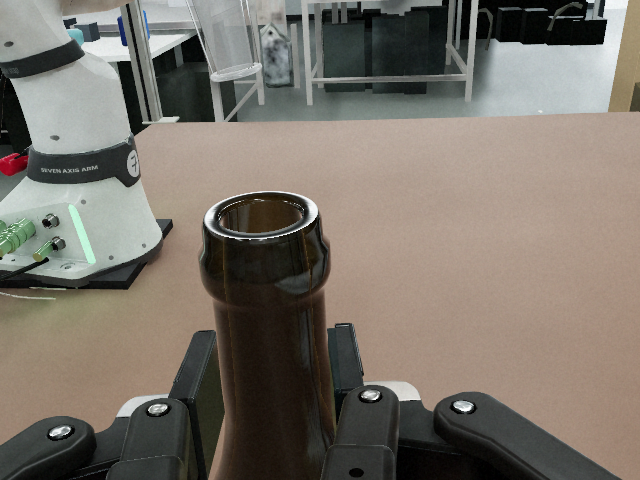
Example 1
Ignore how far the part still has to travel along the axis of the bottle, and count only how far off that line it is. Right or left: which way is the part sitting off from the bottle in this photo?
left
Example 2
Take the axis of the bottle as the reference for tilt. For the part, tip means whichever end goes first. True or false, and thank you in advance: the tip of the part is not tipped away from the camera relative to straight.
True
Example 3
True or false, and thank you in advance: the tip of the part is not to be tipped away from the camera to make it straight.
False
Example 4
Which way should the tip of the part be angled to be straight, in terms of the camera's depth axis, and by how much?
Away from the camera, 4°
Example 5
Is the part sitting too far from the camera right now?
Yes
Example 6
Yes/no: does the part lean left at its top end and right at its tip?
yes
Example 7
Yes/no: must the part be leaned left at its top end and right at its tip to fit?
no
